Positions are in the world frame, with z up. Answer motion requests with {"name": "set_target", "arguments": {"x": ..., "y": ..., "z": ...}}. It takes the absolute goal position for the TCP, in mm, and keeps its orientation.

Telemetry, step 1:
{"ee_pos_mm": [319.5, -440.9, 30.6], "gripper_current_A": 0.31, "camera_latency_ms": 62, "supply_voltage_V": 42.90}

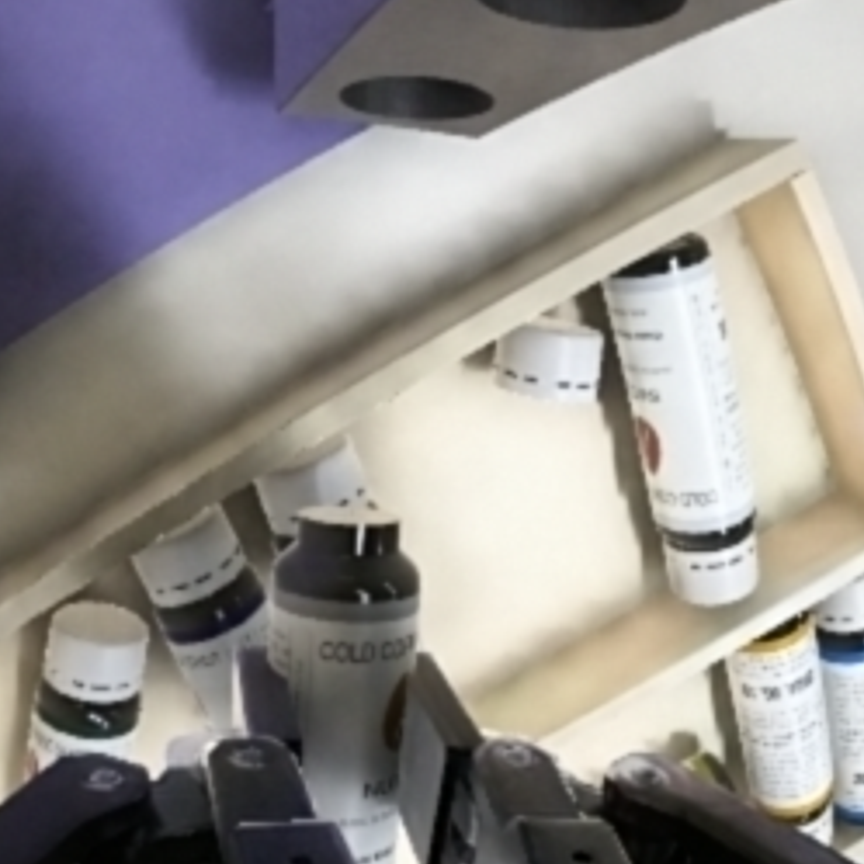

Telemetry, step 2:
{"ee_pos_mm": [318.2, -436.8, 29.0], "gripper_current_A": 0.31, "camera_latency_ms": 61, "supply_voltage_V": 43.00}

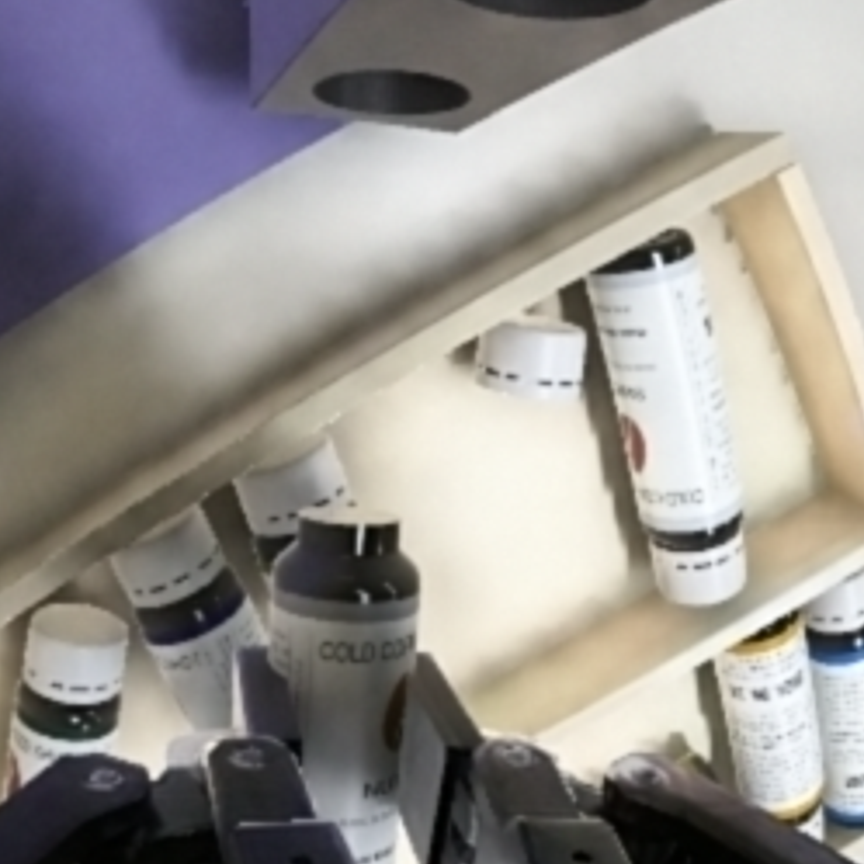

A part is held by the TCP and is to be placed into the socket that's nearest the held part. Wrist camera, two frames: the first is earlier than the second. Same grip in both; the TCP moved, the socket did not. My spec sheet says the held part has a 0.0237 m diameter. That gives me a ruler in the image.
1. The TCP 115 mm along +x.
{"name": "set_target", "arguments": {"x": 433.2, "y": -436.8, "z": 29.0}}

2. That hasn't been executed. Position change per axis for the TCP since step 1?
[-1.3, 4.1, -1.6]
